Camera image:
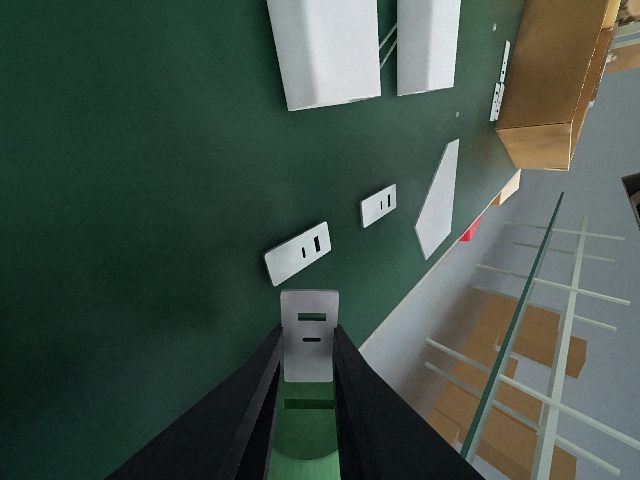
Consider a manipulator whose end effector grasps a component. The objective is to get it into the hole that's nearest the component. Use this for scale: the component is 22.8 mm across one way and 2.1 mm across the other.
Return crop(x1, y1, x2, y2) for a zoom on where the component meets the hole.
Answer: crop(190, 210, 430, 450)
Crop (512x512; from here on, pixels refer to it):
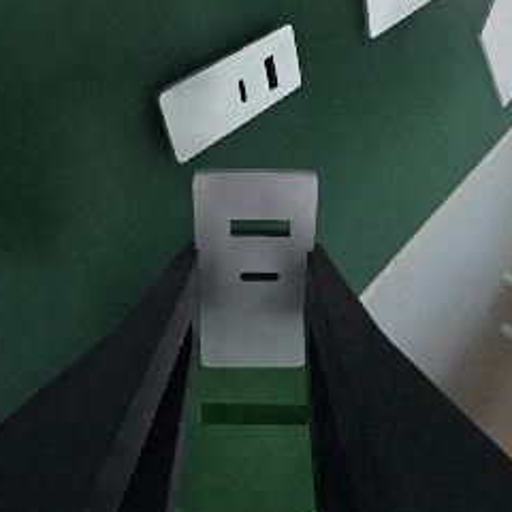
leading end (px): (253, 362)
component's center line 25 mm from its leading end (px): (254, 278)
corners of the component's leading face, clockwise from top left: (202, 358), (304, 358), (304, 367), (201, 367)
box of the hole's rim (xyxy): [196, 403, 308, 425]
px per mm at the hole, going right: 4.2
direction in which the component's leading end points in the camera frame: [-0.03, 0.92, 0.40]
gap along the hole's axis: 18.2 mm
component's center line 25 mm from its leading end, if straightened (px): (252, 267)
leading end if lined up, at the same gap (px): (252, 353)
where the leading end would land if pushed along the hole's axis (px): (254, 424)

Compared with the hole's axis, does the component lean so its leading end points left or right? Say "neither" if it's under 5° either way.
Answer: neither

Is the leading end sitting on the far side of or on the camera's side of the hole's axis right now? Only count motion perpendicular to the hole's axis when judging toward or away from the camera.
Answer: camera's side

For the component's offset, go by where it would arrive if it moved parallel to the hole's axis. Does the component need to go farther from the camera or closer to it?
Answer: Farther from the camera, by 2.6 mm.

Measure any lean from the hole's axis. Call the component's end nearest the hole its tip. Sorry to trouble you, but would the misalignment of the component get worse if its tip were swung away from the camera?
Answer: Yes

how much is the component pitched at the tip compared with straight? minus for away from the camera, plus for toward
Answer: -7°

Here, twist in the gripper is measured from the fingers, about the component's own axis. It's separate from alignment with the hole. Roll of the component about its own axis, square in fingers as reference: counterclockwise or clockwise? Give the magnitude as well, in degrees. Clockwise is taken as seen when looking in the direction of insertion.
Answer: 1° counterclockwise

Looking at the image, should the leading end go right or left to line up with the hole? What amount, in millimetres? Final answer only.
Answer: 0.2 mm left

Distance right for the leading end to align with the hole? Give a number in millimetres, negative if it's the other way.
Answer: -0.2
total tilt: 7°
